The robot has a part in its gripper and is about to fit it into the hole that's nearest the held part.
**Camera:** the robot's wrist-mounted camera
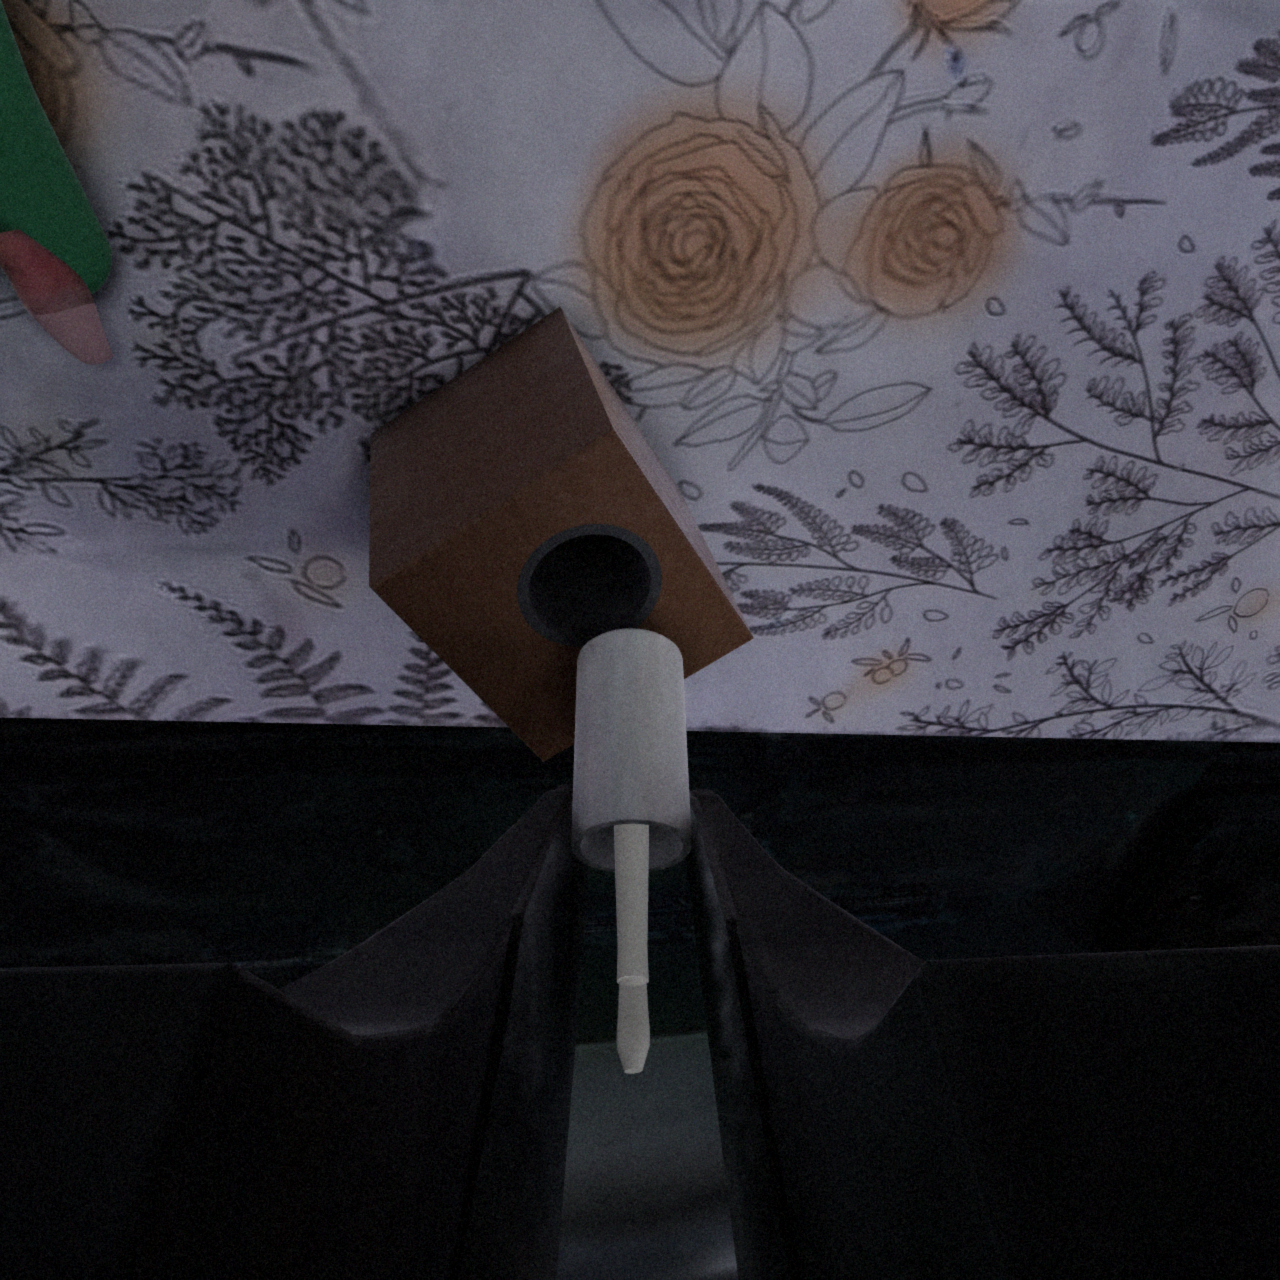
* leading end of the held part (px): (630, 657)
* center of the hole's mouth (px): (590, 587)
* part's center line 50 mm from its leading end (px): (632, 1003)
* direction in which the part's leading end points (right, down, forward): [-0.01, -0.79, 0.62]
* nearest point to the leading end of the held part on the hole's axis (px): (597, 611)
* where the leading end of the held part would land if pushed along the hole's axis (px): (622, 634)
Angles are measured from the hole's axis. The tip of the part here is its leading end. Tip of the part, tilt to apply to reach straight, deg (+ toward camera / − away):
-12°
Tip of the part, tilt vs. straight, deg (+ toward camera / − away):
12°
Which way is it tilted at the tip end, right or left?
right
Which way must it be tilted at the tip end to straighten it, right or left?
left
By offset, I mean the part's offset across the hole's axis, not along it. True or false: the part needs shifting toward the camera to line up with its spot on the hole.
True
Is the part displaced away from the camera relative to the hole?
Yes
